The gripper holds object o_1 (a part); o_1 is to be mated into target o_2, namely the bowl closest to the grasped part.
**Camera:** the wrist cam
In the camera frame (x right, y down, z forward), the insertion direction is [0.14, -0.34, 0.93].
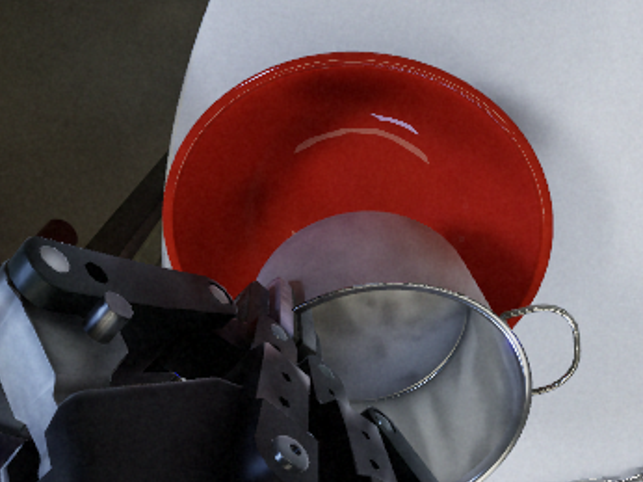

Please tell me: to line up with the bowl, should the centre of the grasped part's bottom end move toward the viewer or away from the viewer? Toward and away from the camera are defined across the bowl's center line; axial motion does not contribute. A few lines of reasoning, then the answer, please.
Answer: Leading end at (362, 314), bowl at (354, 250)
Gap along the axis ≈ 14.6 mm
Pushed straight in, it lands at (364, 293)
Its miss has a component of 41.6 px away from the viewer
Scale that way ≈ 2.0 px/mm
Offset = 41.6 / 2.0 = 20.8 mm
=> toward
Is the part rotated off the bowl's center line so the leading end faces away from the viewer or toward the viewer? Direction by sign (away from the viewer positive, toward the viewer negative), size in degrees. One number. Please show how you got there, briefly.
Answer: If it were straight, the part would be seen about 38° from end-on
It's seen about 29° from end-on
Its tail end leans 38 - 29 = 9° toward the viewer, so its leading end points away from the viewer
=> 9
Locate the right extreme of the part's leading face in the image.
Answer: (470, 316)
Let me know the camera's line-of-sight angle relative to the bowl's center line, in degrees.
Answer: 32°
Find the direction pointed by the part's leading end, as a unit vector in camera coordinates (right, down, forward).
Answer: [0.01, -0.18, 0.98]
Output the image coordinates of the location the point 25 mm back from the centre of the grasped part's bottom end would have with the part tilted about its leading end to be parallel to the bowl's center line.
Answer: (358, 356)
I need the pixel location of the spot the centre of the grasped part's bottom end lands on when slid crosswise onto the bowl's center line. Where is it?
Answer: (351, 270)
